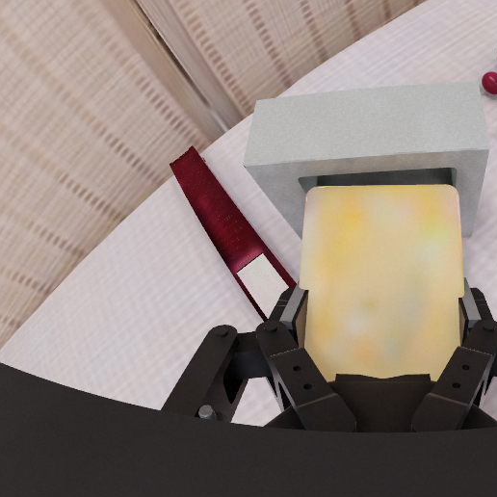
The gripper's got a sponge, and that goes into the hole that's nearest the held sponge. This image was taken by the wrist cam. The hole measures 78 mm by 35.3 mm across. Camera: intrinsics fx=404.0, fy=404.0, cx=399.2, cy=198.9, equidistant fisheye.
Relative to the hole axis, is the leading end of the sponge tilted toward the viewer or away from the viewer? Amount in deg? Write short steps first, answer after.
If it were straight, the sponge would be seen about 63° from end-on
It's seen about 66° from end-on
Its tail end leans 66 - 63 = 3° away from the viewer, so its leading end points toward the viewer
So: toward, 3°
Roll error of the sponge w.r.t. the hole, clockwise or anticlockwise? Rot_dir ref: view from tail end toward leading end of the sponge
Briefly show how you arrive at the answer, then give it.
Across its leading end, its midline runs from (312, 197) to (455, 195)
Matched to the hole, that would run from (313, 198) to (455, 193)
So it's rolled about 3° clockwise
So: clockwise
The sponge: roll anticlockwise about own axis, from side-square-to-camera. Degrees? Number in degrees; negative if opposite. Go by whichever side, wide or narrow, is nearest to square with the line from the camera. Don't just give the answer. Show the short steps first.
Across its leading end, its midline runs from (312, 197) to (455, 195)
Square to the camera, that would run from (311, 195) to (454, 197)
So it's rolled about 4° anticlockwise
So: +4
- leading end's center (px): (383, 196)
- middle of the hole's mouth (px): (379, 189)
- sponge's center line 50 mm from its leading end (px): (382, 294)
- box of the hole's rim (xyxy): [295, 166, 457, 208]
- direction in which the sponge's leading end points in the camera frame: [0.00, -0.92, 0.39]
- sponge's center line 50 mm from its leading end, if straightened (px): (384, 293)
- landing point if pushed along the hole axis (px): (383, 190)
